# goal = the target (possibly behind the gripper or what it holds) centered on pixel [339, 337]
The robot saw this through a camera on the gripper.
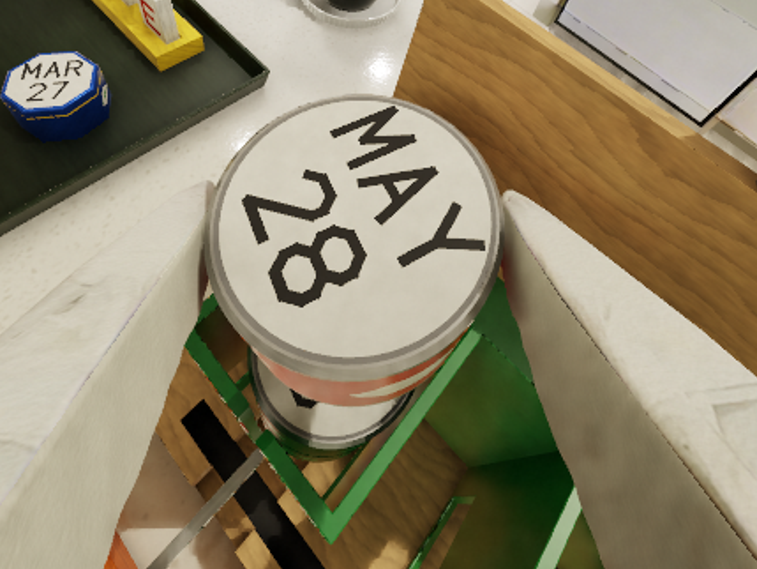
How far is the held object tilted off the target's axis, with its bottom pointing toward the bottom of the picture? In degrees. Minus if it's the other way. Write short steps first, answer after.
Bottom at (360, 272)
30 mm back along its center line: (359, 219)
If it were straight, that would be at (376, 217)
The difference has a component of 3.3 px toward the bottom of the picture
At about 4.9 px/mm, that's 3.3 / 4.9 = 0.7 mm
Its top leans asin(0.7 / 30) = 1° that way, so its bottom points toward the top of the picture
Answer: -1
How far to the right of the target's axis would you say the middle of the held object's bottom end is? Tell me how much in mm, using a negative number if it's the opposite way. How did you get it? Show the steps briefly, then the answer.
Bottom at (360, 272), target at (339, 337)
Gap along the axis ≈ 46.8 mm
Pushed straight on, it lands at (344, 325)
Its miss has a component of 4.0 px to the right
Scale that way ≈ 3.24 px/mm
Offset = 4.0 / 3.24 = 1.2 mm
Answer: 1.2
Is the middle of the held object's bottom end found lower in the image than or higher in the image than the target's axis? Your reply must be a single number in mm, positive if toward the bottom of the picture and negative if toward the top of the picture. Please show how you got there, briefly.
Bottom at (360, 272), target at (339, 337)
Gap along the axis ≈ 46.8 mm
Pushed straight on, it lands at (344, 325)
Its miss has a component of 13.0 px toward the top of the picture
Scale that way ≈ 3.55 px/mm
Offset = 13.0 / 3.55 = 3.7 mm
Answer: -3.7
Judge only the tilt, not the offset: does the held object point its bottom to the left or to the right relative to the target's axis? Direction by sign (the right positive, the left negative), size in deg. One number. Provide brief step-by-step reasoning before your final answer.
Bottom at (360, 272)
30 mm back along its center line: (359, 219)
If it were straight, that would be at (376, 217)
The difference has a component of 17.0 px to the left
At about 5.18 px/mm, that's 17.0 / 5.18 = 3.3 mm
Its top leans asin(3.3 / 30) = 6° that way, so its bottom points to the right
Answer: 6
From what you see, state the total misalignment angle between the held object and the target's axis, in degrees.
6 degrees
